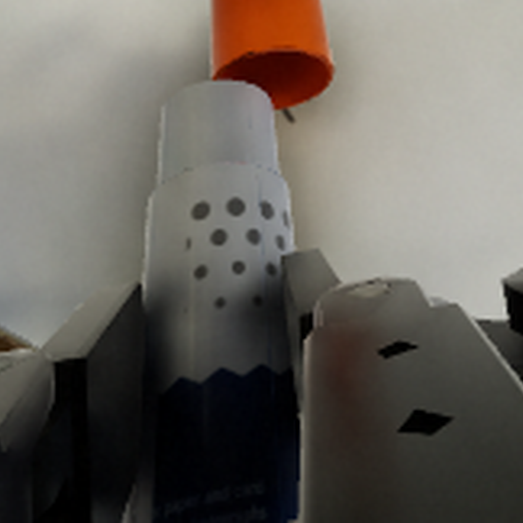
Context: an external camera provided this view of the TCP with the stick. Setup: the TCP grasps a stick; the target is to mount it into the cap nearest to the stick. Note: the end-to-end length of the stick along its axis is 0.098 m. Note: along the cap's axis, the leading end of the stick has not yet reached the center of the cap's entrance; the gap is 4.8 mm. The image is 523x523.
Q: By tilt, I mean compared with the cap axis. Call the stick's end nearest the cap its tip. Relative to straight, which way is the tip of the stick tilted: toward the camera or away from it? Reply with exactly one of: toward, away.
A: away

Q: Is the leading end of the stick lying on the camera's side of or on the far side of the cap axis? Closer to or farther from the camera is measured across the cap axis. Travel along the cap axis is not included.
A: Far side

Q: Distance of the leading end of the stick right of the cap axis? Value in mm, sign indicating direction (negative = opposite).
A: -12.5

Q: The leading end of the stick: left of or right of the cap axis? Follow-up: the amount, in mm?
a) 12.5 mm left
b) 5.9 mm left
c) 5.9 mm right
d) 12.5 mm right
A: a
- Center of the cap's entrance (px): [274, 81]
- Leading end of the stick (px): [218, 112]
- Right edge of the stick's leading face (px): [272, 107]
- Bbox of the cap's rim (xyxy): [217, 51, 329, 108]
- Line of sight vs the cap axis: 60 degrees
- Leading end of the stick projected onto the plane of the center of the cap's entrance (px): [217, 93]
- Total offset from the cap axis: 12.8 mm
